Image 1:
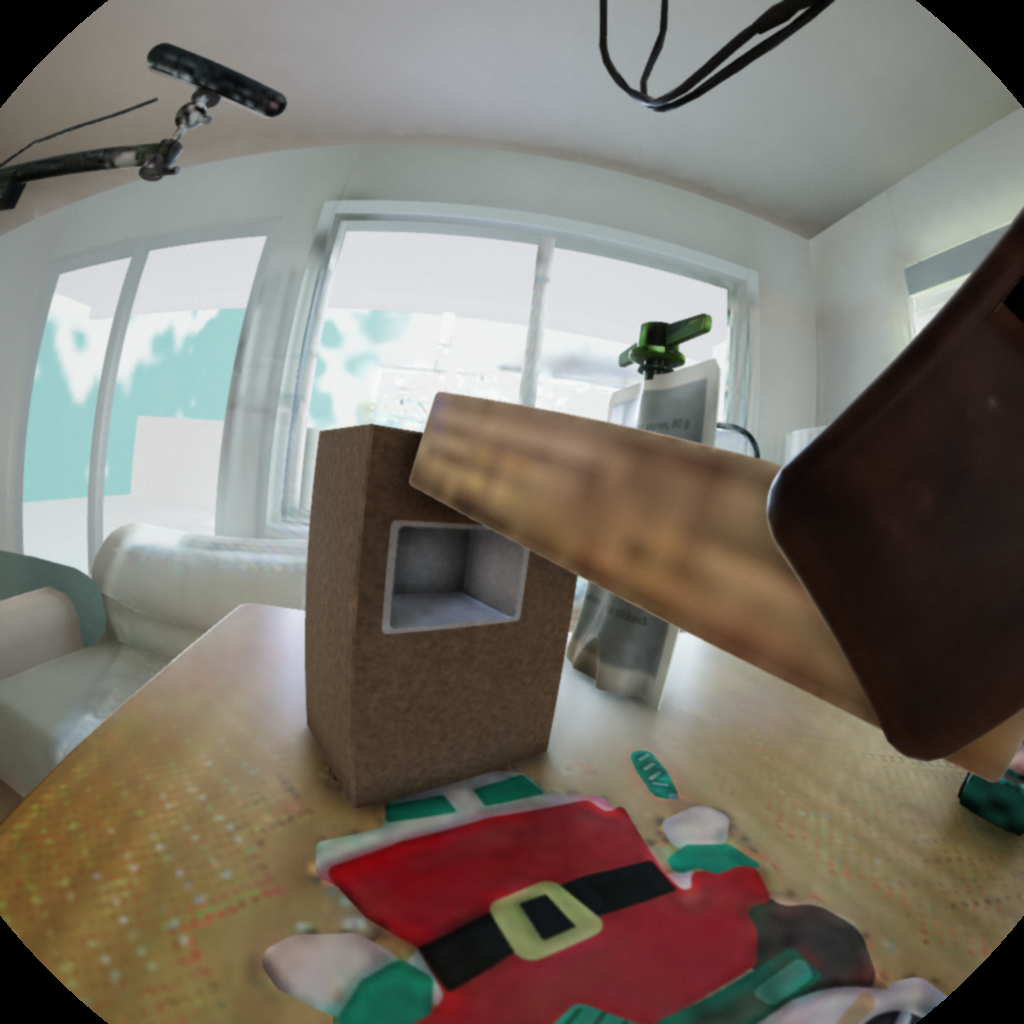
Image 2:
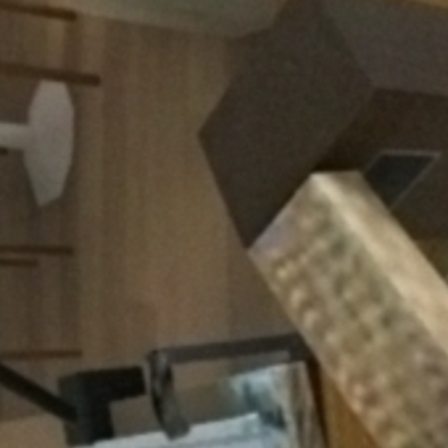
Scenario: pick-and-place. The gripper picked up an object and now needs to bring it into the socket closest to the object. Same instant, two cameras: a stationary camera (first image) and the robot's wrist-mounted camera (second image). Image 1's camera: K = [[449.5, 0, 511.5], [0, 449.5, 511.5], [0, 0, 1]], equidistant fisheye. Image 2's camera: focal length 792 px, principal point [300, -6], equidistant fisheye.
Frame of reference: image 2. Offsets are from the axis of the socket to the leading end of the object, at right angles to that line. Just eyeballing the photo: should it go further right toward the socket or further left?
It should go further right.
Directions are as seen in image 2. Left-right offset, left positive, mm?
15.3 mm
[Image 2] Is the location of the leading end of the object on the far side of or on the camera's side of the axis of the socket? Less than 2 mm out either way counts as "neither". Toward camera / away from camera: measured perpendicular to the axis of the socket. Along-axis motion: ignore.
Camera's side
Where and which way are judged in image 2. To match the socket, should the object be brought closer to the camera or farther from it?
Farther
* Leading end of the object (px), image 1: [482, 453]
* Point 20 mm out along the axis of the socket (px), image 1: [539, 610]
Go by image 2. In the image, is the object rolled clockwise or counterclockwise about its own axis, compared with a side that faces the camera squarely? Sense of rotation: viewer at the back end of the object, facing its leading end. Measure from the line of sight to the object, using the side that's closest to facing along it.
Counterclockwise
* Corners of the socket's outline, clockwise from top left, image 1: [398, 525], [526, 531], [515, 617], [389, 629]
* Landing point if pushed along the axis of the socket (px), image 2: [295, 198]
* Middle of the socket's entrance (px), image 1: [463, 577]
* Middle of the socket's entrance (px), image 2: [375, 194]
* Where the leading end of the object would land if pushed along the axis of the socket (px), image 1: [471, 453]
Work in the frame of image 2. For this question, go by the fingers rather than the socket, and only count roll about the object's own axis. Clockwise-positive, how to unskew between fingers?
-6°
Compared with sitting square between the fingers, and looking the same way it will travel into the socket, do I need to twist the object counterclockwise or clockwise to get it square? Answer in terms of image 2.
counterclockwise
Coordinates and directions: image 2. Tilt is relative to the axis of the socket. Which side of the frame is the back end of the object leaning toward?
Right
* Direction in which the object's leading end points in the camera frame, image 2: [-0.53, -0.63, 0.57]
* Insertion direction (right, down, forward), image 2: [-0.38, -0.65, 0.66]
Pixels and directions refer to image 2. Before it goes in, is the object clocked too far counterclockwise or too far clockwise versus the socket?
clockwise
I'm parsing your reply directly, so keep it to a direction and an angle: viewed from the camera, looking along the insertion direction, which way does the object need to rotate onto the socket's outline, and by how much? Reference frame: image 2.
counterclockwise 5°
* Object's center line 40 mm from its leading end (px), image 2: [419, 372]
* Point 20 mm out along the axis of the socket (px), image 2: [416, 269]
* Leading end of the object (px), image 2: [301, 211]
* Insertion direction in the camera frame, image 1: [-0.62, -0.13, 0.77]
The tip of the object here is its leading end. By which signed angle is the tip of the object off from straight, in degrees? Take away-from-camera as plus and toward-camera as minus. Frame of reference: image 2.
-6°
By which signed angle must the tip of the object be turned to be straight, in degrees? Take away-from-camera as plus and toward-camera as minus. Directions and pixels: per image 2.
+6°
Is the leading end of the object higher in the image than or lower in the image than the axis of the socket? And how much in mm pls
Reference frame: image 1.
Higher, 21.1 mm
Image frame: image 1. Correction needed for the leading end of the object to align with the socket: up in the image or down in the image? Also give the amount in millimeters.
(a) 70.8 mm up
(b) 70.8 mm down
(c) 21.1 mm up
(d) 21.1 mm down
d
